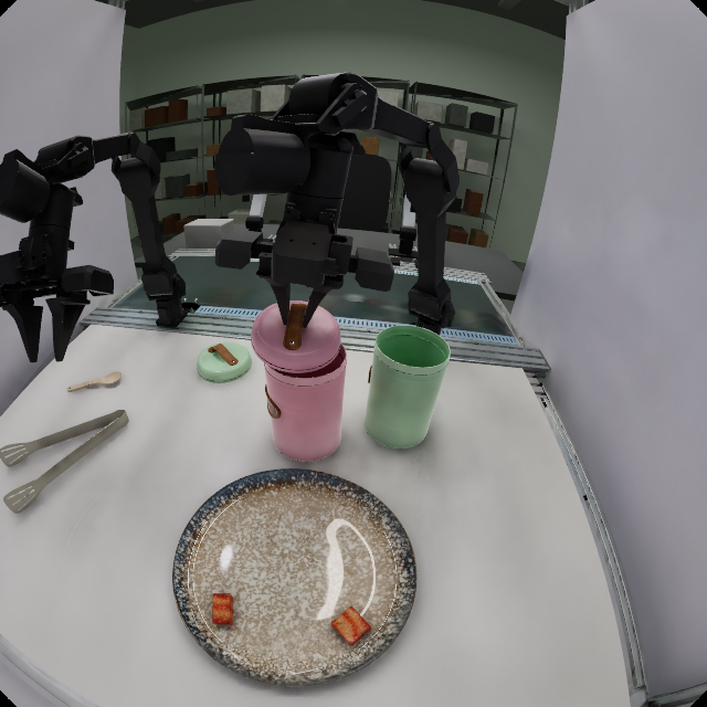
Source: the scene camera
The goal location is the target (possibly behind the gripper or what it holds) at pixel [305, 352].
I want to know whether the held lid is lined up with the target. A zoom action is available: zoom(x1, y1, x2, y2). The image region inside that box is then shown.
zoom(210, 290, 370, 450)
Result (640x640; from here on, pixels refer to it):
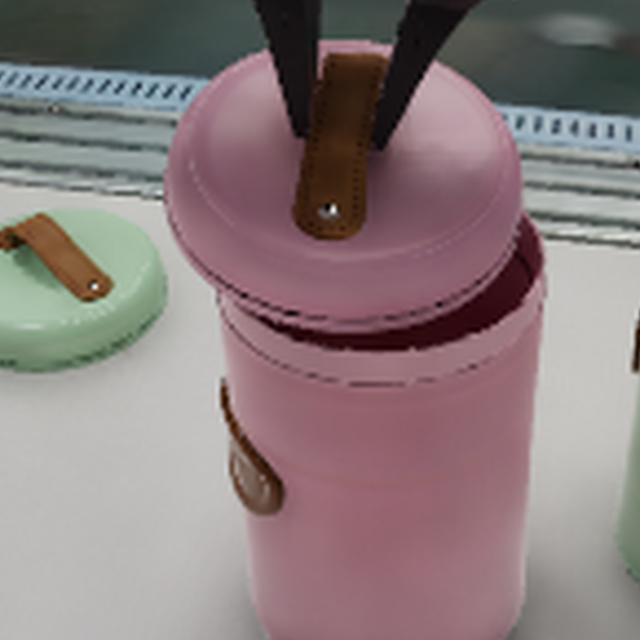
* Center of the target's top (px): [380, 247]
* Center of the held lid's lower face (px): [343, 193]
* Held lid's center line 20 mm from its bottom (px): [347, 145]
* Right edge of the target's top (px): [545, 244]
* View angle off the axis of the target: 55°
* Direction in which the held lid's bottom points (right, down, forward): [-0.18, 0.68, 0.71]
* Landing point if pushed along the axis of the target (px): [344, 232]
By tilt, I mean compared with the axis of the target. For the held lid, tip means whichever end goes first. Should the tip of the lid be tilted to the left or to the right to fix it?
The tip should be tilted to the right.
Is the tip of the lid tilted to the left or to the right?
The tip is tilted to the left.
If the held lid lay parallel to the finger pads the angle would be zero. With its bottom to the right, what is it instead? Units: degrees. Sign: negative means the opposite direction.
0
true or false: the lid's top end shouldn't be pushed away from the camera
false
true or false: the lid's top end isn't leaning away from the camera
true
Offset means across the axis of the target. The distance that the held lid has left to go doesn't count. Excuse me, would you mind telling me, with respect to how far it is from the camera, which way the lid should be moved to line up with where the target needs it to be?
Nearer the camera
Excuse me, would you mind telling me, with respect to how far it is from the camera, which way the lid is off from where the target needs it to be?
Too far from the camera
